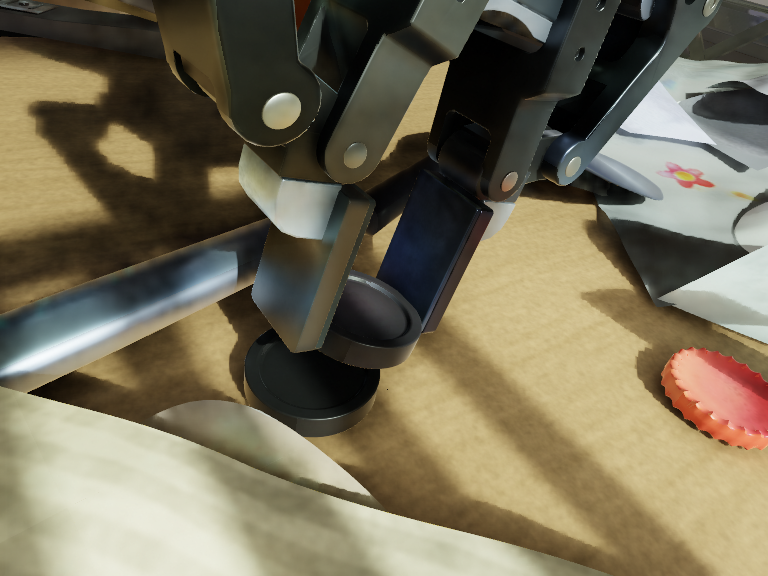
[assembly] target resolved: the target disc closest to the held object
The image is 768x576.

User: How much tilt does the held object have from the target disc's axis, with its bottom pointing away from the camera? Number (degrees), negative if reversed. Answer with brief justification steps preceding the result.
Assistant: Bottom at [351, 325]
10 mm back along its center line: [366, 292]
If it were straight, that would be at [357, 293]
The difference has a component of 3.8 px further from the camera
At about 2.64 px/mm, that's 3.8 / 2.64 = 1.4 mm
Its upper end leans asin(1.4 / 10) = 8° that way, so its bottom points nearer to the camera
Answer: -8
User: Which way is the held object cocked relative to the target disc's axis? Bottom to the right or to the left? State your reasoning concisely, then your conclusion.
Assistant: Bottom at [351, 325]
10 mm back along its center line: [366, 292]
If it were straight, that would be at [357, 293]
The difference has a component of 8.4 px to the right
At about 4.25 px/mm, that's 8.4 / 4.25 = 2.0 mm
Its upper end leans asin(2.0 / 10) = 12° that way, so its bottom points to the left
Answer: left
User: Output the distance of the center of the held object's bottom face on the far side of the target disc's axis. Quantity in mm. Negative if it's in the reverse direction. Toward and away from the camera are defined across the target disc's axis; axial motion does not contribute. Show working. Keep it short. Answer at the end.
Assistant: Bottom at [351, 325], target disc at [314, 364]
Gap along the axis ≈ 5.8 mm
Pushed straight on, it lands at [348, 341]
Its miss has a component of 27.4 px further from the camera
Scale that way ≈ 2.93 px/mm
Offset = 27.4 / 2.93 = 9.4 mm
Answer: 9.4
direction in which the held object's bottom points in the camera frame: [-0.37, 0.81, 0.46]
